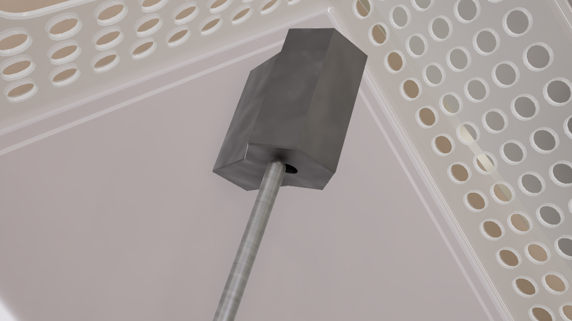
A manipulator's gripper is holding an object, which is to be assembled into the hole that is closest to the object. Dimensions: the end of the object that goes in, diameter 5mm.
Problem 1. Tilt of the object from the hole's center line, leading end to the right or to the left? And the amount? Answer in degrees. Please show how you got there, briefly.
Leading end at (279,159)
30 mm back along its center line: (242,264)
If it were straight, that would be at (244,265)
The difference has a component of 2.0 px to the left
At about 4.03 px/mm, that's 2.0 / 4.03 = 0.5 mm
Its back end leans asin(0.5 / 30) = 1° that way, so its leading end points to the right
=> 1° right
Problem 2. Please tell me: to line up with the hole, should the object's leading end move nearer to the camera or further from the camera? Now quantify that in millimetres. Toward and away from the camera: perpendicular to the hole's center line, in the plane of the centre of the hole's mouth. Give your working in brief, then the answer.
Leading end at (279,159), hole at (287,168)
Gap along the axis ≈ 0.1 mm
Pushed straight in, it lands at (279,159)
Its miss has a component of 6.2 px nearer to the camera
Scale that way ≈ 1.4 px/mm
Offset = 6.2 / 1.4 = 4.4 mm
=> 4.4 mm further
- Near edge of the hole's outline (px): (288,164)
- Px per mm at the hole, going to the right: 3.6
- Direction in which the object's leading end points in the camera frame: [0.30, -0.87, 0.40]
